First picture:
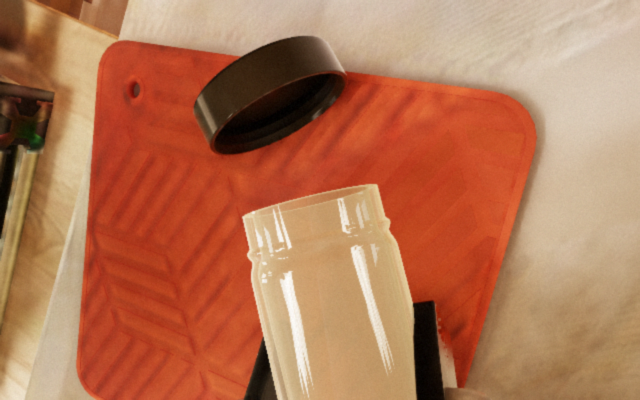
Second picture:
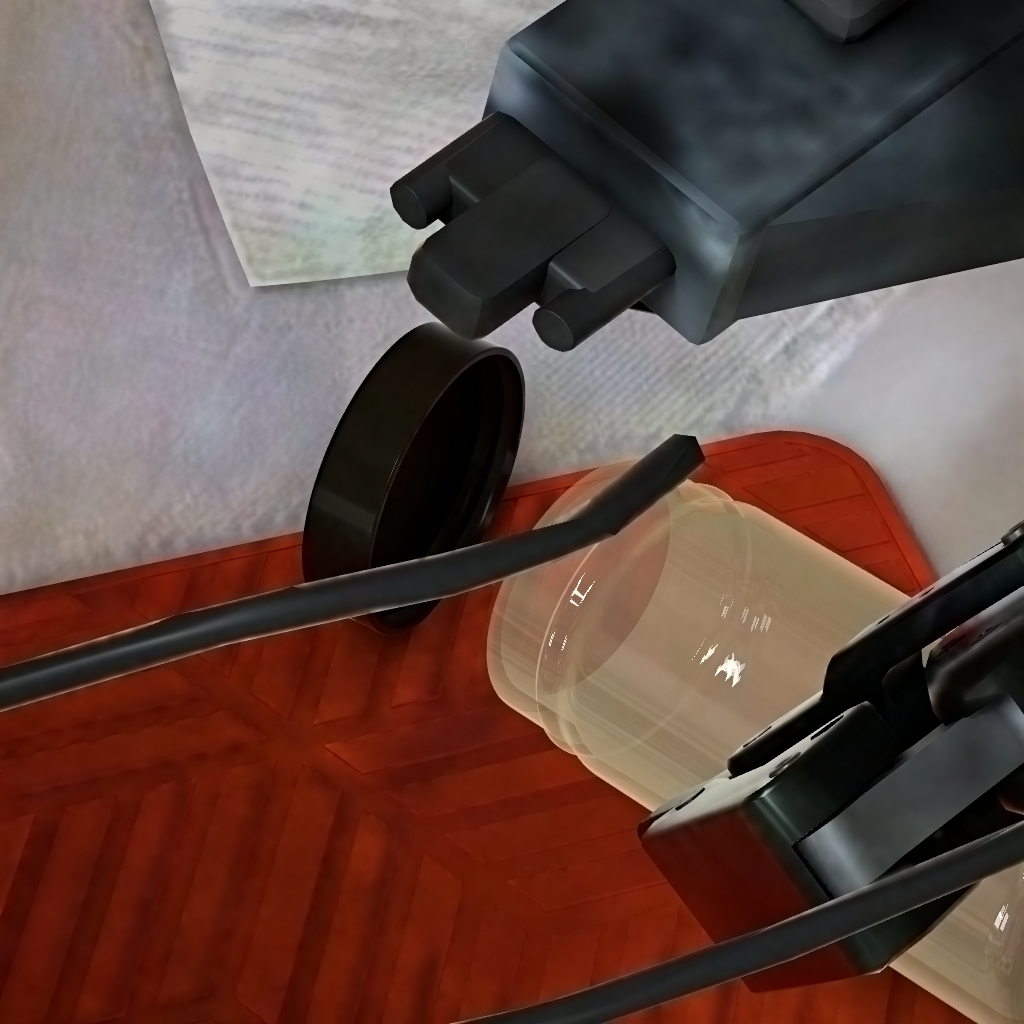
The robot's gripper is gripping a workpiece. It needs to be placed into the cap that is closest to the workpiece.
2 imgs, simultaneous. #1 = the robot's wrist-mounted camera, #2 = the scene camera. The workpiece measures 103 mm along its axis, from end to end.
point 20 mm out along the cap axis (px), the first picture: [310, 171]
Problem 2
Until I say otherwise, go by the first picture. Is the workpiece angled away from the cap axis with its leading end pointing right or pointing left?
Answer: right
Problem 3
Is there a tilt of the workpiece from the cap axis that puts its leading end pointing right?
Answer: yes
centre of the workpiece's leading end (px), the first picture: [310, 201]
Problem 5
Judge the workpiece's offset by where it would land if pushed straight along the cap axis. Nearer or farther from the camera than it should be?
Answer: farther
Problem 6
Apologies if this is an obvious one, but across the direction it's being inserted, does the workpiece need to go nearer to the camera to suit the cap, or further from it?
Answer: nearer
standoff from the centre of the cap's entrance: 28.4 mm
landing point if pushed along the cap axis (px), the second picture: [430, 516]
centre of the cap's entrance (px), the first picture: [281, 117]
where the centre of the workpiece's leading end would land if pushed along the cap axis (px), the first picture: [270, 126]
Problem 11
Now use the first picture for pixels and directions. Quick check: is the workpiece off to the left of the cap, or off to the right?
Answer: It's off to the left.
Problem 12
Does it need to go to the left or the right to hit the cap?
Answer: right
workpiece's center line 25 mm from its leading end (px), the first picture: [328, 276]
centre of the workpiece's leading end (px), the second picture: [586, 585]
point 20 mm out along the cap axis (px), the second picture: [556, 540]
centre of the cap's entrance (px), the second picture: [447, 492]
